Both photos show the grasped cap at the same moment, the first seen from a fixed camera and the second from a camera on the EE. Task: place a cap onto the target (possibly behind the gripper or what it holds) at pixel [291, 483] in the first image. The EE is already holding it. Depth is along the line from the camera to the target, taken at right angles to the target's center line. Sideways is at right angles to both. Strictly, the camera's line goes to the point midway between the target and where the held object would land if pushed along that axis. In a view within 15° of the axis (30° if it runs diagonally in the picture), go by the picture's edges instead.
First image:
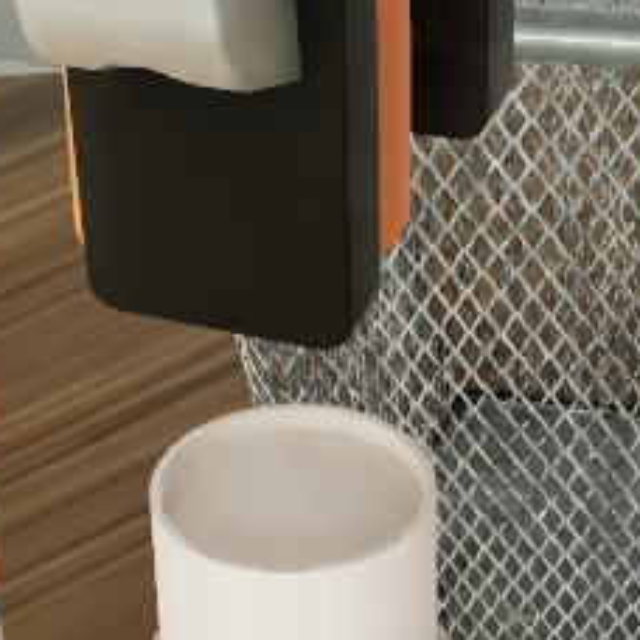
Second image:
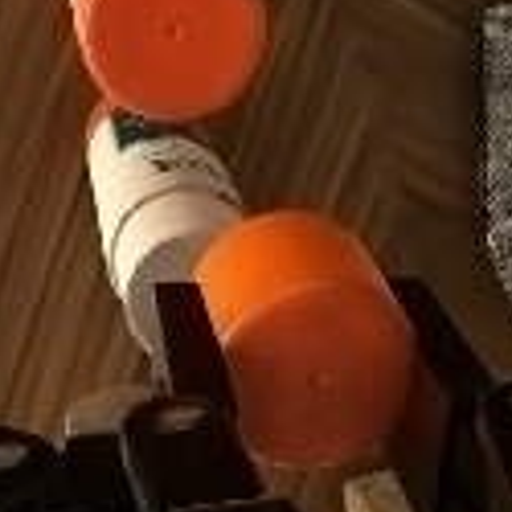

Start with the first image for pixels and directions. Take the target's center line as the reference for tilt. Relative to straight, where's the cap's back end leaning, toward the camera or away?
It's leaning toward the camera.
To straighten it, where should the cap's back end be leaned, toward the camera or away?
It should be leaned away from the camera.
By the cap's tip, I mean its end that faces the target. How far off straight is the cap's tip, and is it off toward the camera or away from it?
2°, away from the camera
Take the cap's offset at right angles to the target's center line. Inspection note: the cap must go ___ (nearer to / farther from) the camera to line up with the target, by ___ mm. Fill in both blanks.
Nearer to, 11.7 mm
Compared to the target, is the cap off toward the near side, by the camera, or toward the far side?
Toward the far side, 11.7 mm.
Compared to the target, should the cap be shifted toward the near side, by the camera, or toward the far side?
Toward the near side, 11.7 mm.
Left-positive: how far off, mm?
3.0 mm
